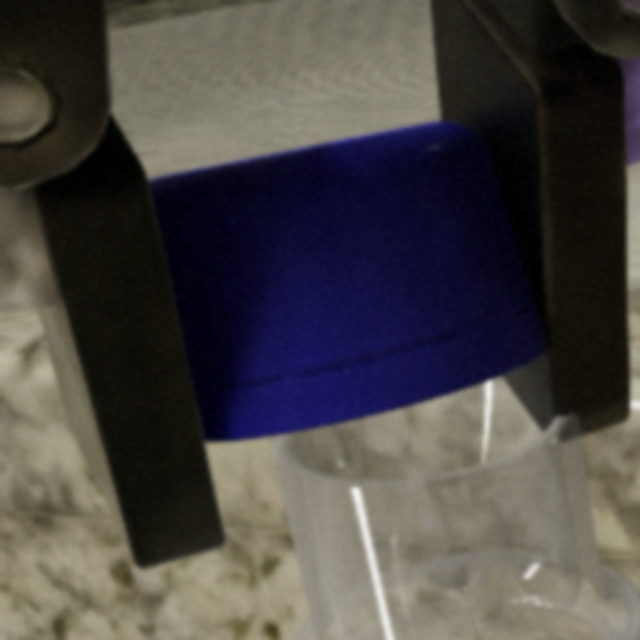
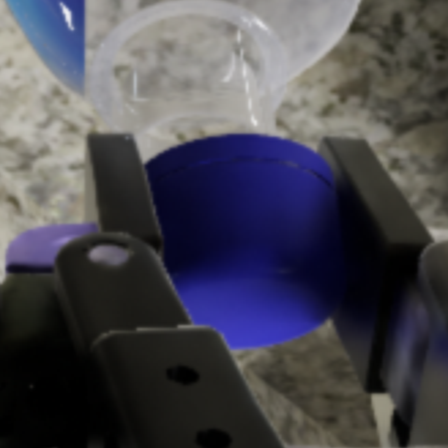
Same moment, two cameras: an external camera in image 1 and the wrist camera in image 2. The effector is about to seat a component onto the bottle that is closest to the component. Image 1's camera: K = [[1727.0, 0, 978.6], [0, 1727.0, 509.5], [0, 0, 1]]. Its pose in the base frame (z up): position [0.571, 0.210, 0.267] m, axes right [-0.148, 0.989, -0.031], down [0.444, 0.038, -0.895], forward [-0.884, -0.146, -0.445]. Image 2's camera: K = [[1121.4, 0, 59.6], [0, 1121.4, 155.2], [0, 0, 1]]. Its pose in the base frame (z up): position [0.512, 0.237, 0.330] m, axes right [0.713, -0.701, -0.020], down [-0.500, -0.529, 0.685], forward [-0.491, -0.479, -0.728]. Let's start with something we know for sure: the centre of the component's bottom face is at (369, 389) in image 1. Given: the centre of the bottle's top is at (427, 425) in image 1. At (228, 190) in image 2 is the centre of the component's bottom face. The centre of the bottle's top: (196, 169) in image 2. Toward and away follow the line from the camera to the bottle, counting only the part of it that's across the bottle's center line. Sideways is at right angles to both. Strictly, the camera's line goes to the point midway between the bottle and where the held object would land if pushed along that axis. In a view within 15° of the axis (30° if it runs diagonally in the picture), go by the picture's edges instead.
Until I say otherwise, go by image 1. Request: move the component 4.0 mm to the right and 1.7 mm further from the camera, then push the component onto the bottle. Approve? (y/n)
No. Swing the component's back end 5° to the right and 13° nearer to the camera, pivoting on its leading end. Then make that move, and guide it straight on.
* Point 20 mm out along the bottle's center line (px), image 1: (384, 197)
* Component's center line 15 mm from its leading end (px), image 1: (316, 210)
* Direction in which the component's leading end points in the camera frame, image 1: [0.19, 0.94, 0.28]
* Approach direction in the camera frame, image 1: [0.03, 0.90, 0.44]
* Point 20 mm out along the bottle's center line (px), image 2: (206, 272)
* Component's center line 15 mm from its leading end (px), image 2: (238, 282)
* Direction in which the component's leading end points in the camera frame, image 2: [0.00, -0.84, 0.55]
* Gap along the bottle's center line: 4.7 mm
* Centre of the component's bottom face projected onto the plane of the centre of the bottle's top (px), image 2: (226, 167)
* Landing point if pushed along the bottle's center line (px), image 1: (380, 440)
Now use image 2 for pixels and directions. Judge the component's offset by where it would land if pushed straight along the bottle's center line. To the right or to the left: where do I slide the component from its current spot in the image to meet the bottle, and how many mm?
To the left, 4.3 mm
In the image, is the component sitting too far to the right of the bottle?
Yes
